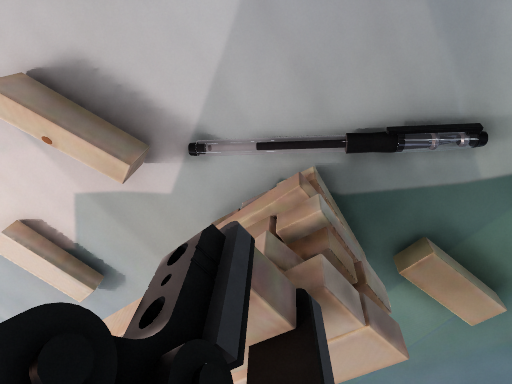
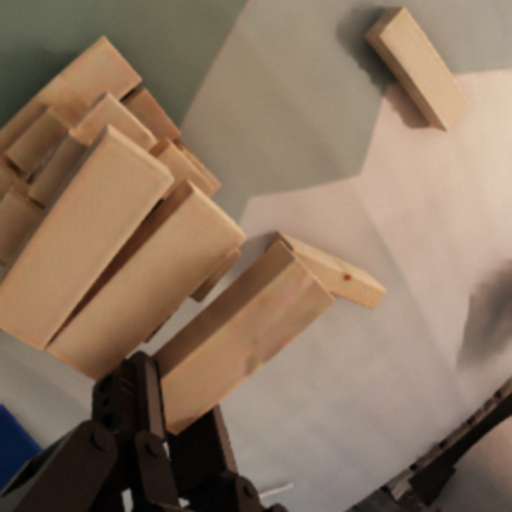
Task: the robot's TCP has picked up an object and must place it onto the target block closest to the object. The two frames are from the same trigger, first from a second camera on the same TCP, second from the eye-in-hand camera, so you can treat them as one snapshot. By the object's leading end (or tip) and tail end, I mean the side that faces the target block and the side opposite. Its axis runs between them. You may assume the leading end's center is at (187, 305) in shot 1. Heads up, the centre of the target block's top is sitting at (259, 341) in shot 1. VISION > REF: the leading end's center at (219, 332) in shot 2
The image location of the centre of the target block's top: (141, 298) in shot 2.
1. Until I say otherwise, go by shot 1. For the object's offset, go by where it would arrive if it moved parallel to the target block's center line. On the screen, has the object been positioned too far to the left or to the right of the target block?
It has been positioned too far to the left.
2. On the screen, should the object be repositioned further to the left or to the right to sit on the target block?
It should be repositioned further to the right.
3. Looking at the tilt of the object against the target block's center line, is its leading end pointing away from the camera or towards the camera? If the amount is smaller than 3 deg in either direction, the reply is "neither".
neither
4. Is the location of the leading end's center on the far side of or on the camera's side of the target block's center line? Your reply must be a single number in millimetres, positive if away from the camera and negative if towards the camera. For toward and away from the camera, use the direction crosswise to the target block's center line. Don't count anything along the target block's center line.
-13.9
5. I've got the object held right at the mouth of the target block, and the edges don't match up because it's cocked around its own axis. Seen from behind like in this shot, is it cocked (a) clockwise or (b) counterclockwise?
a
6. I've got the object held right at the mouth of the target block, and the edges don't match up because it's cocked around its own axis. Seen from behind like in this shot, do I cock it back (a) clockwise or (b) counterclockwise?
b
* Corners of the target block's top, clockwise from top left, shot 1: (170, 353), (325, 283), (368, 327), (213, 381)
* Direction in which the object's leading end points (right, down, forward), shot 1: [0.10, -0.52, 0.85]
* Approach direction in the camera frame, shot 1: [0.11, -0.53, 0.84]
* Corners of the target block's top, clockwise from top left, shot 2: (194, 188), (249, 238), (99, 385), (41, 350)
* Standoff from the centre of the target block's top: 1.0 mm
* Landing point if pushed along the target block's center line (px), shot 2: (219, 331)
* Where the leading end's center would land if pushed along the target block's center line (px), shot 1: (188, 303)
